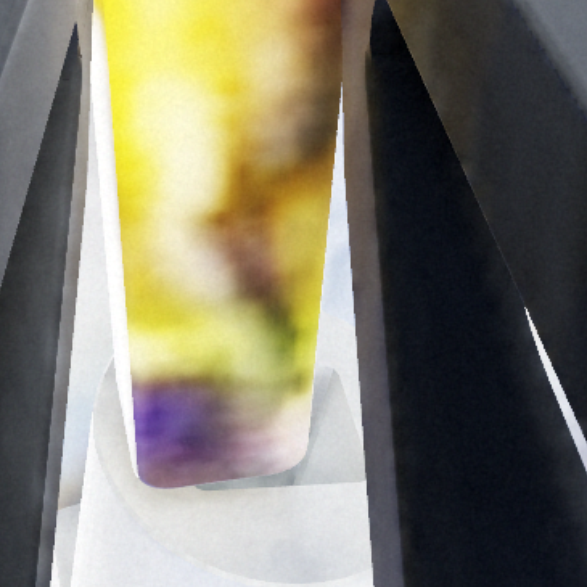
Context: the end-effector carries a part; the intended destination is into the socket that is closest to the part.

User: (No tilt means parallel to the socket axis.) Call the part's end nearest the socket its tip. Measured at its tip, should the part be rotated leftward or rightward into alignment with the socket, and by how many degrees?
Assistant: Leftward, 8°
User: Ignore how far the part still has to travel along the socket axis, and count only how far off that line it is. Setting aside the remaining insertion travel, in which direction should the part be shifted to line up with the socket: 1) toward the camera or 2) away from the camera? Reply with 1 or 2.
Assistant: 2
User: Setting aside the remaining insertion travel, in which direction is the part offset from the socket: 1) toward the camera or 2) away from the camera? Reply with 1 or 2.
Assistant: 1
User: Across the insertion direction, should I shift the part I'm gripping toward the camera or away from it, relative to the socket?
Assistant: I should shift it away from the camera.
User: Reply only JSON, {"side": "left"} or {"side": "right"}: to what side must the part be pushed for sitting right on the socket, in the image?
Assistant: {"side": "right"}
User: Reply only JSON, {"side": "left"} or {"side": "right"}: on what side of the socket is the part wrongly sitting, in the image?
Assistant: {"side": "left"}
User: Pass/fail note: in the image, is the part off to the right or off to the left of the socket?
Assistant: Off to the left
